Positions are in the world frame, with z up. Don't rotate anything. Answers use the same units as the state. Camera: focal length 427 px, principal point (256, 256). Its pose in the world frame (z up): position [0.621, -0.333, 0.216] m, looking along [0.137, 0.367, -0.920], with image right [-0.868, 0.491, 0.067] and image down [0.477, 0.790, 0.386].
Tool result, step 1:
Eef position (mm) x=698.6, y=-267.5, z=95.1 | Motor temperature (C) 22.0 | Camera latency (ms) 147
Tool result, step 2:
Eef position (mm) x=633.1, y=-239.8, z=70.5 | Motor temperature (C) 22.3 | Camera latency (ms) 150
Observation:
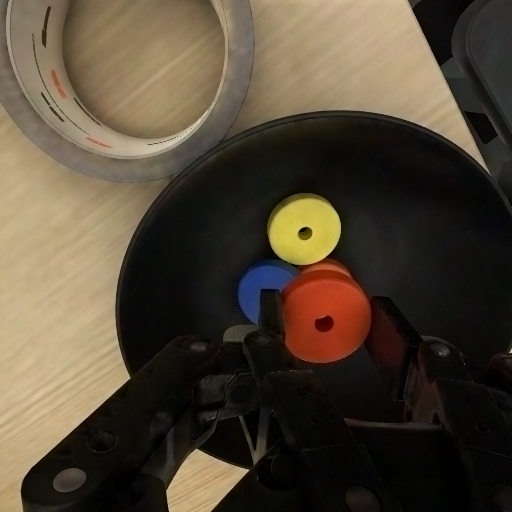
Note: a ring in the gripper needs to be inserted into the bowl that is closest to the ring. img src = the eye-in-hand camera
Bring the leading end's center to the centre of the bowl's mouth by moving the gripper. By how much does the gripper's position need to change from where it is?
x=1.3, y=9.9, z=-2.0
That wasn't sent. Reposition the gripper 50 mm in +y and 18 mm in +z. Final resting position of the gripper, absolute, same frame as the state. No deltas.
x=633.1, y=-189.8, z=88.5
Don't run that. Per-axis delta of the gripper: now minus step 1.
x=-65.5, y=27.7, z=-24.6
